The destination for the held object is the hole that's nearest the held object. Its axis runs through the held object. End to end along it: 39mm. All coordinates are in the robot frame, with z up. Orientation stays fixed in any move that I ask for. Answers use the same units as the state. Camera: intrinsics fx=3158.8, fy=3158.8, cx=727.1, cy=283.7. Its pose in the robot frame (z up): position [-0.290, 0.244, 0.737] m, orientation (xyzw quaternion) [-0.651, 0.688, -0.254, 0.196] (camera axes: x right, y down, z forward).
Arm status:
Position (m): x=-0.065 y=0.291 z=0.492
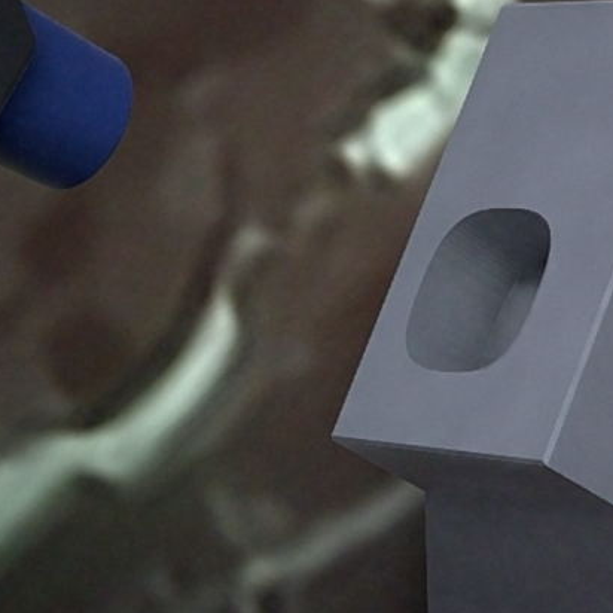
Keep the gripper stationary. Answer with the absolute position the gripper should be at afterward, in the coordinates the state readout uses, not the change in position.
x=-0.065 y=0.291 z=0.492
